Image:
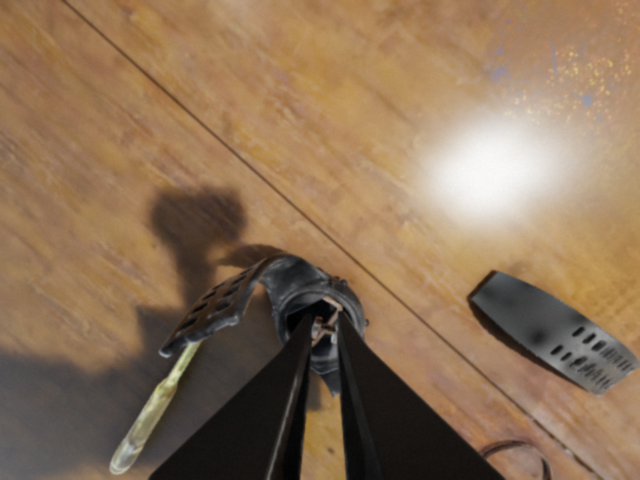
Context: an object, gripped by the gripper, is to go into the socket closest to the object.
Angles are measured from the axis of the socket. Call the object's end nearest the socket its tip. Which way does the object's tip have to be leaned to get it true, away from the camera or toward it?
Away
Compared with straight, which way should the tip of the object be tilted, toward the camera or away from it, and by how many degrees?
Away from the camera, 21°
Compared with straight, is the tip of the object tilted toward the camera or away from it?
The tip is tilted 21° toward the camera.
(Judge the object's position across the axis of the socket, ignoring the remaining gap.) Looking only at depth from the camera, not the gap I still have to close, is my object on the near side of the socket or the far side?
It's on the near side.
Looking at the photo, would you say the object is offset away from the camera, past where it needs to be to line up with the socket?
No
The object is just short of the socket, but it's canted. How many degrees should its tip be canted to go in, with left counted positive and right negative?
-8°
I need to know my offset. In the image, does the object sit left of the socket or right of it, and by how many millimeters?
Right of it, 4.3 mm
